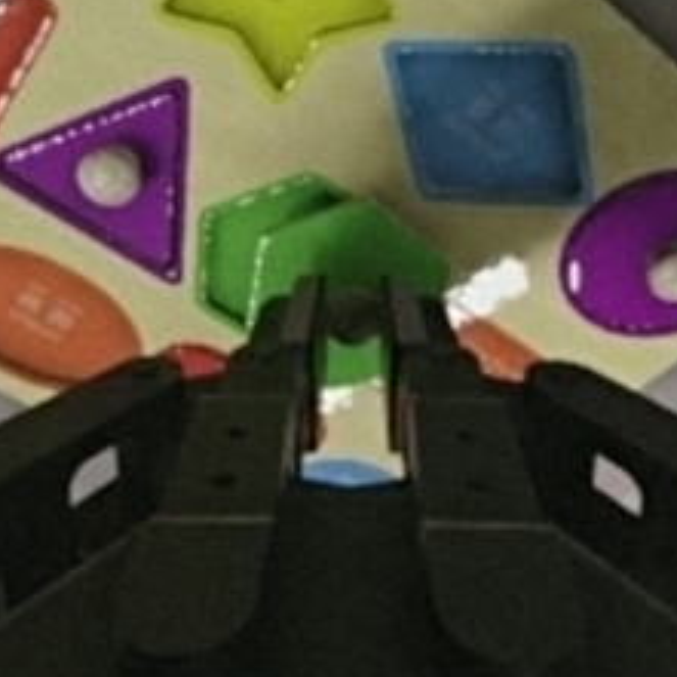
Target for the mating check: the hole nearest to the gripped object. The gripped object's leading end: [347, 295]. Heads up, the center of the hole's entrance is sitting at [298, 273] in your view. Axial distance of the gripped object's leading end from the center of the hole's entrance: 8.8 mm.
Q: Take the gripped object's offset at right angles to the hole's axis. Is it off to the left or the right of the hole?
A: right
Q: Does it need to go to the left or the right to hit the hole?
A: left
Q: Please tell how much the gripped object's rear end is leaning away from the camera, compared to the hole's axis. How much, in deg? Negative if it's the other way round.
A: -13
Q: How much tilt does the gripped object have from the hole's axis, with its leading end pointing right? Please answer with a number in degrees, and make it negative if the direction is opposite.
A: 1
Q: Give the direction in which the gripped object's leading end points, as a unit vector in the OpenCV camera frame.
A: [0.04, -0.29, 0.96]
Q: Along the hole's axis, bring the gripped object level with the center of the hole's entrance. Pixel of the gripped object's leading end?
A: [348, 273]
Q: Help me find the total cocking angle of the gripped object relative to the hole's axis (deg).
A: 13°
